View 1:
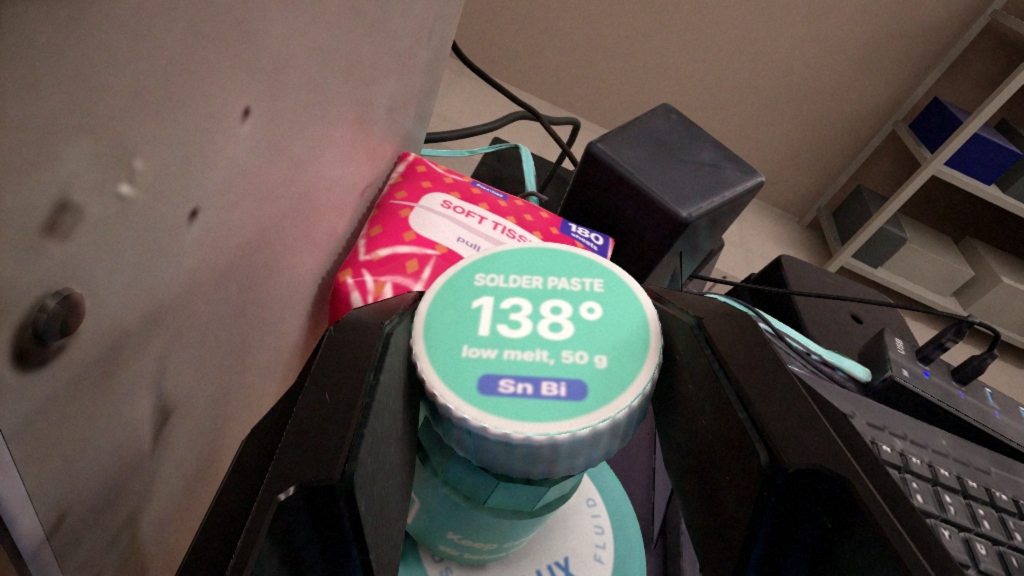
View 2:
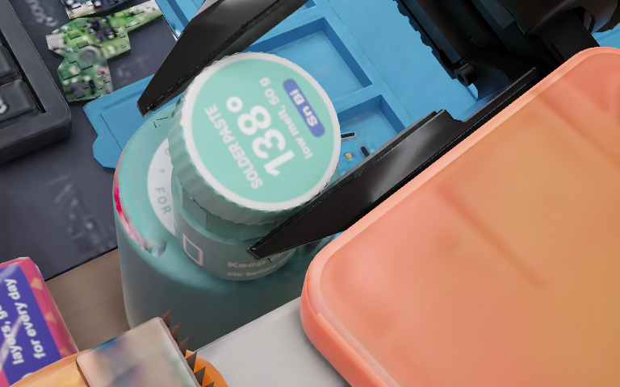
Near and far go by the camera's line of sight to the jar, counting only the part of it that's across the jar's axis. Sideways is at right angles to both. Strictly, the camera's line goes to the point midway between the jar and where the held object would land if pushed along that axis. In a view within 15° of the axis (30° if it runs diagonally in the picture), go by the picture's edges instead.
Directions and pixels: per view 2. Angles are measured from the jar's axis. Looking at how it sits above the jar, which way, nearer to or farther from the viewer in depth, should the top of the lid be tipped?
Away from the viewer
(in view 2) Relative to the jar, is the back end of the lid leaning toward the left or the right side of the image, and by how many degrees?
Toward the right side, 17.0 degrees
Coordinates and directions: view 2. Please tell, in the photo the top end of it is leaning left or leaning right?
right
